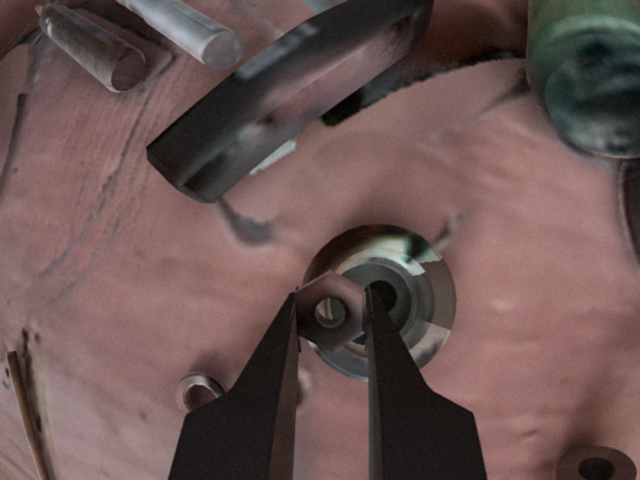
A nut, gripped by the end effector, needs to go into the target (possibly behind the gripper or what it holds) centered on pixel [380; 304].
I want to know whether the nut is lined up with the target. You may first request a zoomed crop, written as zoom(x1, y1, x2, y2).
zoom(180, 130, 480, 430)
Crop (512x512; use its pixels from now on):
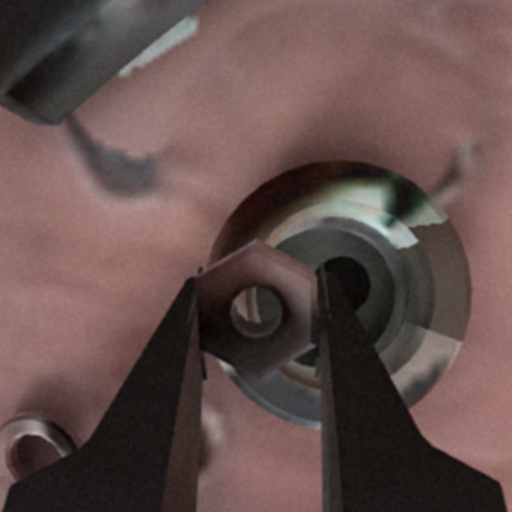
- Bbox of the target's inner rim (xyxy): [248, 203, 433, 389]
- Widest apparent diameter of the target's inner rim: 187 px
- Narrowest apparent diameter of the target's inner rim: 181 px

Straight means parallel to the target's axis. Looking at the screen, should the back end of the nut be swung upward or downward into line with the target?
upward

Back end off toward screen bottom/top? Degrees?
Toward screen bottom, 7°

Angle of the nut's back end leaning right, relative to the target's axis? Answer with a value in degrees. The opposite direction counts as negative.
0
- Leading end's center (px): (258, 299)
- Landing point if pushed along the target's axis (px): (259, 298)

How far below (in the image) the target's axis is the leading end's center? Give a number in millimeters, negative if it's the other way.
0
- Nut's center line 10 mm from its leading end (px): (256, 314)
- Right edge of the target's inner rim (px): (433, 294)
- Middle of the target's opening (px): (342, 297)

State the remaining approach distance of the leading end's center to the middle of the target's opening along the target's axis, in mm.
Hard to tell from nearly end-on: roughly 0 to 5 mm. A side view would help.
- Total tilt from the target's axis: 7 degrees
